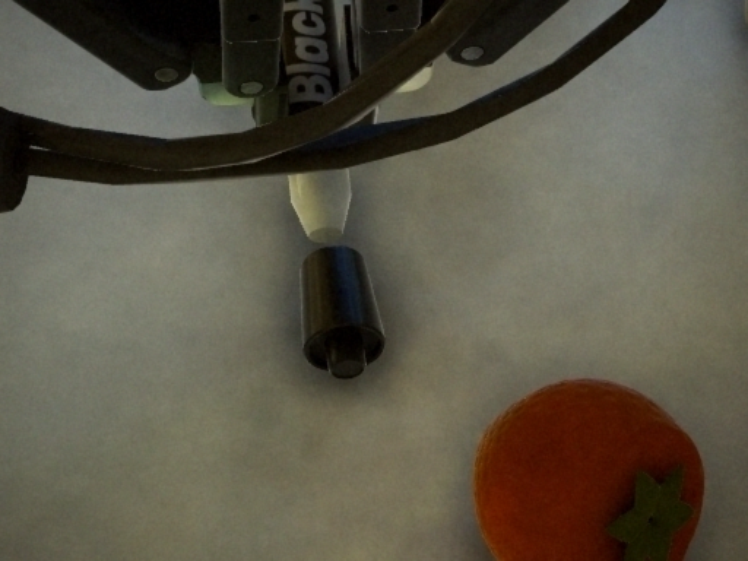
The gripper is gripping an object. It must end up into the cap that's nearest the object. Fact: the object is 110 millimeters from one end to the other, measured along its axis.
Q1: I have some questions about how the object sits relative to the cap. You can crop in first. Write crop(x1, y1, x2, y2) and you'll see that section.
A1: crop(190, 40, 460, 310)
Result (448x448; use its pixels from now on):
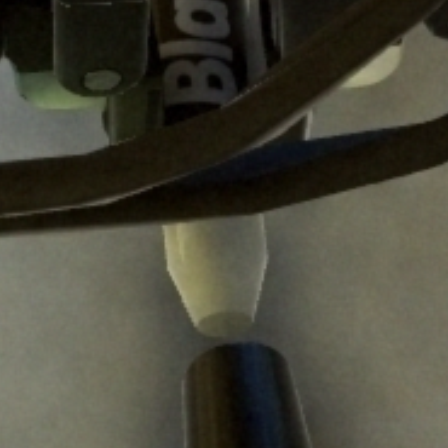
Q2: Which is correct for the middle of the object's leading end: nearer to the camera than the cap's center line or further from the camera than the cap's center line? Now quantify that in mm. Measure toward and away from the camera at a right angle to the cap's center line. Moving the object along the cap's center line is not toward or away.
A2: nearer, 4.2 mm
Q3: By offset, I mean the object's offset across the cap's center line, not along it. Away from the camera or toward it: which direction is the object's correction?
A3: Away from the camera.
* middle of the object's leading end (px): (224, 324)
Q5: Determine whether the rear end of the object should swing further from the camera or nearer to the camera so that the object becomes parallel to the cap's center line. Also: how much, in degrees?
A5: further, 12.1°
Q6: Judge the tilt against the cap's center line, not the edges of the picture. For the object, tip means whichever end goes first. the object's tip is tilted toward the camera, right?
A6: no
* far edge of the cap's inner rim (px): (241, 406)
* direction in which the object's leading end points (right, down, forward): [0.12, 0.90, -0.42]
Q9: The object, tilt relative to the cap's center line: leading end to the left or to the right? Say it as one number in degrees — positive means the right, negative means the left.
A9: -1.5
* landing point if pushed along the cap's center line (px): (229, 358)
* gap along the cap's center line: 6.1 mm
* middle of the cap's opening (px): (236, 375)
